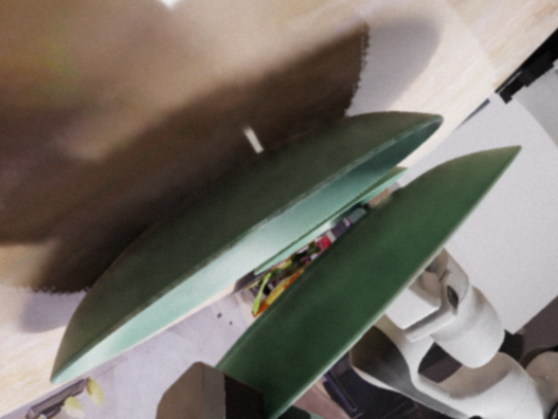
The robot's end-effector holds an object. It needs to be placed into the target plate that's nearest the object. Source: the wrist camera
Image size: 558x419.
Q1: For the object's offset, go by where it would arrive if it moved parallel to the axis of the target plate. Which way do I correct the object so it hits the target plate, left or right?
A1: left

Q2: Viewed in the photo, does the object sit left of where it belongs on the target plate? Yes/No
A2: No

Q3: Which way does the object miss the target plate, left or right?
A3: right

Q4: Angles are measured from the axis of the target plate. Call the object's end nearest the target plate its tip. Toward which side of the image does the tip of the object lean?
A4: Left

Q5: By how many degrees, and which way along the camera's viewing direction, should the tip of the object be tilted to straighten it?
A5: 11° toward the camera
